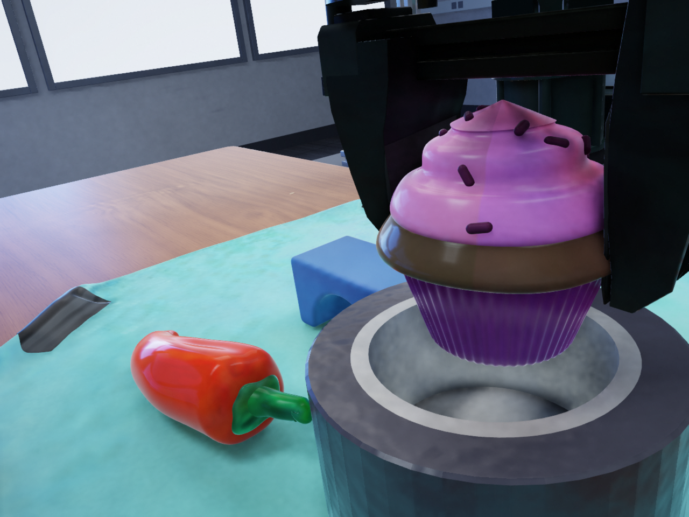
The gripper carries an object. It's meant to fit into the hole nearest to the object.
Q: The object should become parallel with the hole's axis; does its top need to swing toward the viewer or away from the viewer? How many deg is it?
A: Toward, 1.2°
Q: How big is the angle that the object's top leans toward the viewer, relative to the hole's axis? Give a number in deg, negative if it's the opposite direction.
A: -1.2
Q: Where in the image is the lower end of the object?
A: [499, 332]
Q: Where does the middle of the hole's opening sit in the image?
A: [487, 344]
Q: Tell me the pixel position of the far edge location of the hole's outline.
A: [486, 291]
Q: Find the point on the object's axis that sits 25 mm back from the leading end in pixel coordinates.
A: [500, 226]
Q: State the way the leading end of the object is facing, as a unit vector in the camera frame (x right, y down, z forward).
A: [0.09, 0.93, 0.36]
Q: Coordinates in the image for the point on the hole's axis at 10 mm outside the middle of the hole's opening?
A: [486, 305]
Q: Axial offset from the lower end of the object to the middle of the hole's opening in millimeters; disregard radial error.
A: 3 mm
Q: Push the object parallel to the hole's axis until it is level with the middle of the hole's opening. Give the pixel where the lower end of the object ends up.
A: [499, 344]
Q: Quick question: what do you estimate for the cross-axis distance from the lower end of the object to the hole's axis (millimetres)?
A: 3 mm
